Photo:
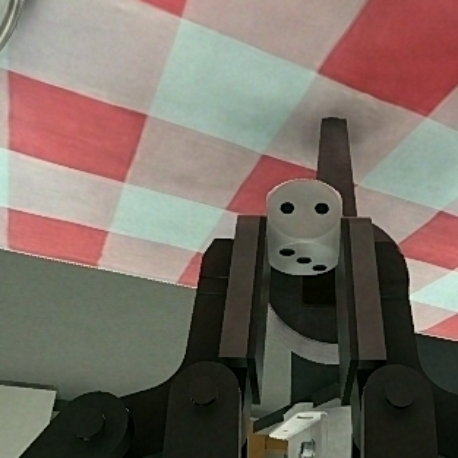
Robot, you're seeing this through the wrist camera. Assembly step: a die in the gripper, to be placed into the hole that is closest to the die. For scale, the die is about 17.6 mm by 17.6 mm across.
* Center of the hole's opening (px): (336, 274)
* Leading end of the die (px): (302, 246)
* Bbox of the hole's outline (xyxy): [301, 244, 370, 306]
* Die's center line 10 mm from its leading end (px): (303, 225)
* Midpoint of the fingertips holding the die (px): (302, 263)
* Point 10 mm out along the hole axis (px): (339, 257)
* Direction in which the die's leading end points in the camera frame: [-0.03, 0.45, 0.89]
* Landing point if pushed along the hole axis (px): (302, 265)
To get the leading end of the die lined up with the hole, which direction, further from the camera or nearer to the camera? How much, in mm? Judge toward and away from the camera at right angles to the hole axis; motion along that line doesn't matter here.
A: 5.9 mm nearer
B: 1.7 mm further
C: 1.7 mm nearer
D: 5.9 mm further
C
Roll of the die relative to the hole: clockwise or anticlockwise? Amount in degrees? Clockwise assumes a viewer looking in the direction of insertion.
1 deg anticlockwise
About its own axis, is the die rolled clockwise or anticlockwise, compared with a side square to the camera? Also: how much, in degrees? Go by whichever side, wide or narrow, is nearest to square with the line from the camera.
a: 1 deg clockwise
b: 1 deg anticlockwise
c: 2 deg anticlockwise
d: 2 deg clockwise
c
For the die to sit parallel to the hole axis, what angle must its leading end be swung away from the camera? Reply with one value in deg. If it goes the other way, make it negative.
0
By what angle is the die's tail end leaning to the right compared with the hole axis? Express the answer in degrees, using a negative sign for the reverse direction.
0
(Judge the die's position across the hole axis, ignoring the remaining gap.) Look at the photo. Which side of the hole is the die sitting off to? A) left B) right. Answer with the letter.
A
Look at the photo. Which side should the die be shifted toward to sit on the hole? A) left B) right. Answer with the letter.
B
